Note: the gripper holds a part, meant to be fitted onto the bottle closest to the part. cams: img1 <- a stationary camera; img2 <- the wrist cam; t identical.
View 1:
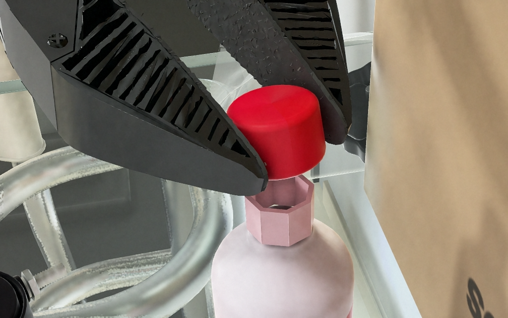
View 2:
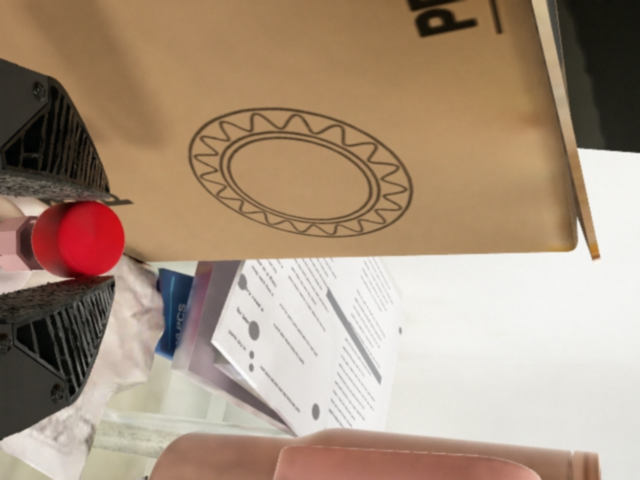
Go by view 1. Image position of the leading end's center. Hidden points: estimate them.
(279, 157)

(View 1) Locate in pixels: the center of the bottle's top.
(280, 190)

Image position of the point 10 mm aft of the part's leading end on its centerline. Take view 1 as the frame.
(274, 123)

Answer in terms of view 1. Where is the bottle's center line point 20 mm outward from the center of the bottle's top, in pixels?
(277, 129)

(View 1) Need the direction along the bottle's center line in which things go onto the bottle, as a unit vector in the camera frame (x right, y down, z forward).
[0.05, 0.79, 0.62]

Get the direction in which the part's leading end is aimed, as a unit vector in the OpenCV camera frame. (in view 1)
[0.15, 0.85, 0.50]

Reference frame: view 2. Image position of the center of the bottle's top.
(40, 242)

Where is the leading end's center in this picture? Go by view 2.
(65, 240)

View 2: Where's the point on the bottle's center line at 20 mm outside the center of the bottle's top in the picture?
(85, 239)

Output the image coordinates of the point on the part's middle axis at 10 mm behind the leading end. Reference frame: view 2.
(84, 239)

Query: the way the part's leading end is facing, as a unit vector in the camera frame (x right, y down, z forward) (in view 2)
[-0.82, 0.05, 0.57]

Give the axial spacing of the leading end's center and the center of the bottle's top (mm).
11.2

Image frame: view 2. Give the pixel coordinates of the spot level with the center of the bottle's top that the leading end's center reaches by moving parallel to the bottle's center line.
(41, 242)

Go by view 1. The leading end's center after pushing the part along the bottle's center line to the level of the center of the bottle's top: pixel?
(281, 190)

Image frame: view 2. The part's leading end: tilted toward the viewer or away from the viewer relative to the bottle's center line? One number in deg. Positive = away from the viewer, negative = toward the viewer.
9.6

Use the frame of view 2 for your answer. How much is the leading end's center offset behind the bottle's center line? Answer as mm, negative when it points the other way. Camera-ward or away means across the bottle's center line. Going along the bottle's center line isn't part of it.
0.3
